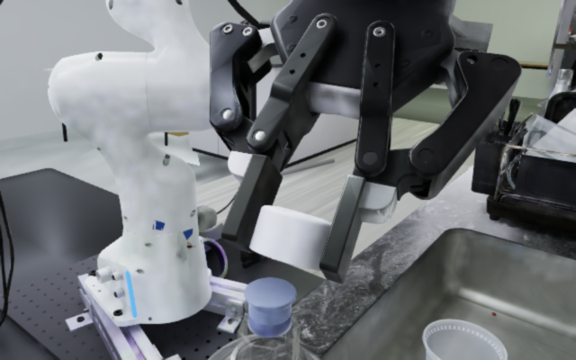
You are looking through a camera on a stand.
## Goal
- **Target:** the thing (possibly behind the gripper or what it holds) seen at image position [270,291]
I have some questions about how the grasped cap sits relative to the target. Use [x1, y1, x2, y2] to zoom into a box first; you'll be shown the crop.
[180, 180, 350, 350]
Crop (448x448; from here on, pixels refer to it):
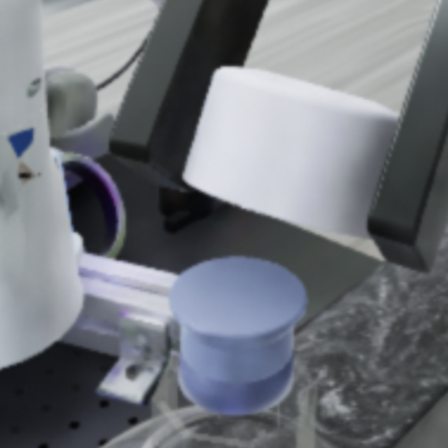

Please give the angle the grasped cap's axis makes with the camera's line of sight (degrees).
84°

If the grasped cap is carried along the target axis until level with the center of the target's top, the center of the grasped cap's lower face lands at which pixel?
(283,273)

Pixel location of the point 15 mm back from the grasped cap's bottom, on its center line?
(311,110)

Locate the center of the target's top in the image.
(237,292)

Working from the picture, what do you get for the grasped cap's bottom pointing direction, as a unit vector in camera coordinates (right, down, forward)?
[-0.27, 0.96, -0.06]

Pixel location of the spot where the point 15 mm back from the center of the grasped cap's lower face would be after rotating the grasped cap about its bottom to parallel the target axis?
(287,116)

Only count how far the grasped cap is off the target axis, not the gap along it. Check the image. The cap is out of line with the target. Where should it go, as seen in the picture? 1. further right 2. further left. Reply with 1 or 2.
2

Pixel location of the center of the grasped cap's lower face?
(284,206)

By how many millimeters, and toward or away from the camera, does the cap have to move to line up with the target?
5.2 mm toward the camera.

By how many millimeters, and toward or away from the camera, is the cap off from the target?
5.2 mm away from the camera.

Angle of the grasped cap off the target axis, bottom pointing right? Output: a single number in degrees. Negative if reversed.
-15

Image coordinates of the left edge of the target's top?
(167,291)

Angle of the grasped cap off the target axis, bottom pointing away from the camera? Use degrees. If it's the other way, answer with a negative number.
-23

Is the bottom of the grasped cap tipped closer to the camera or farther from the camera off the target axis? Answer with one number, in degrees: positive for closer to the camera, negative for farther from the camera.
23

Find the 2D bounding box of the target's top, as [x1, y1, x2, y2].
[168, 255, 307, 334]

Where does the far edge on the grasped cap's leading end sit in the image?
(273,192)
